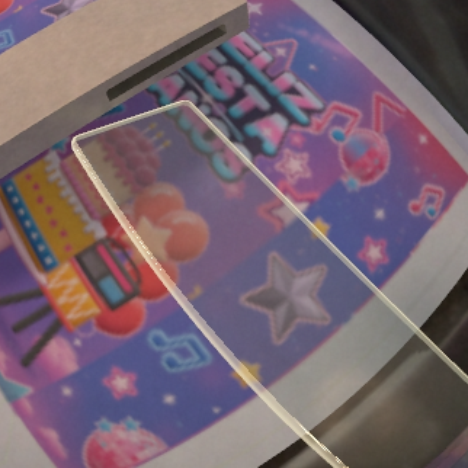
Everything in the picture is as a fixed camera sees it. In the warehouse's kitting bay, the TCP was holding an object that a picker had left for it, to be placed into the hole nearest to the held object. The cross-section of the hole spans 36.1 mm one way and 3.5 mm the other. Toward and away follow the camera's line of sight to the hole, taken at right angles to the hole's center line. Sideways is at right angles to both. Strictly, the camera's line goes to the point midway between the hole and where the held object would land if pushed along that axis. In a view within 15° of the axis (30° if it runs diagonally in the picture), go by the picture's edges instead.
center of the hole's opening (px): [169, 60]
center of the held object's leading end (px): [132, 118]
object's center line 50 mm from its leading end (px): [270, 278]
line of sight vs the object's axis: 54 deg
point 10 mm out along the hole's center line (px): [191, 80]
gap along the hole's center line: 3.2 mm
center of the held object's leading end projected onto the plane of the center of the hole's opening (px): [127, 111]
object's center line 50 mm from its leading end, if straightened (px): [264, 278]
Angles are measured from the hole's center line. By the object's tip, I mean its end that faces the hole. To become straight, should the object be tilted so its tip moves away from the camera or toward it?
It should be tilted so its tip moves away from the camera.
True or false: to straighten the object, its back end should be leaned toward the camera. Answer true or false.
true
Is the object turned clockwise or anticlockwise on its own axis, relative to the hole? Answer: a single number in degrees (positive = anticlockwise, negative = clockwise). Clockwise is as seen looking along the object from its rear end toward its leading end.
-23
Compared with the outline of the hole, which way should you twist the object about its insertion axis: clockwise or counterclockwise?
Twist it counterclockwise.
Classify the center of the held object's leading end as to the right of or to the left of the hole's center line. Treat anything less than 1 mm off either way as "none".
left
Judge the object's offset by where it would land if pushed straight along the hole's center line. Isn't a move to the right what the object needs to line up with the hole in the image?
Yes
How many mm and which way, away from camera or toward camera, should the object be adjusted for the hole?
3.3 mm toward the camera.
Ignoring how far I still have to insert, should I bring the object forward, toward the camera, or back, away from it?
I should bring it forward.
